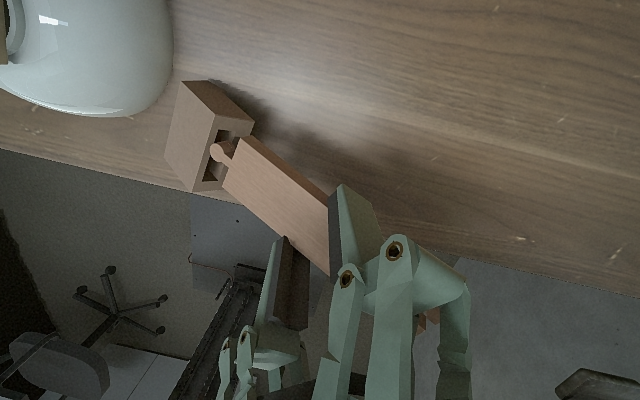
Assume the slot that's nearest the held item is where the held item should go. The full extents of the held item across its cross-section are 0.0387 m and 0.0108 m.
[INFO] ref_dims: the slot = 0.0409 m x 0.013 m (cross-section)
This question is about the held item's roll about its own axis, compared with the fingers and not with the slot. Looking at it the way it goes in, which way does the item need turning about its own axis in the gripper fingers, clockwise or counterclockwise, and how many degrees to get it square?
2° clockwise
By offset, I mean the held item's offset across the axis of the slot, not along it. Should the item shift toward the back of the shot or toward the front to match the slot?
Toward the back
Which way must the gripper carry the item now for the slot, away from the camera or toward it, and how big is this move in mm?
Away from the camera, 11.2 mm.
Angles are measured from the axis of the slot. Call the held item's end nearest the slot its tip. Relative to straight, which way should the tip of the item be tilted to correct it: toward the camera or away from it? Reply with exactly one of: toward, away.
away
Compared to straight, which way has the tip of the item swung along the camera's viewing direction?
Toward the camera
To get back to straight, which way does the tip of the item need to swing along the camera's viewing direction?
Away from the camera
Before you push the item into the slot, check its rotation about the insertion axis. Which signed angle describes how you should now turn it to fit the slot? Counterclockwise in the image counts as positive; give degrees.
-5°
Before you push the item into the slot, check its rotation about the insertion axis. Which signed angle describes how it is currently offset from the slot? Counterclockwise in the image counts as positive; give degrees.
+5°
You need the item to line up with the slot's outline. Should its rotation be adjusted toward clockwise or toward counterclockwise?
It should be adjusted toward clockwise.
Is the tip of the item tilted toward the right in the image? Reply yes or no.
no
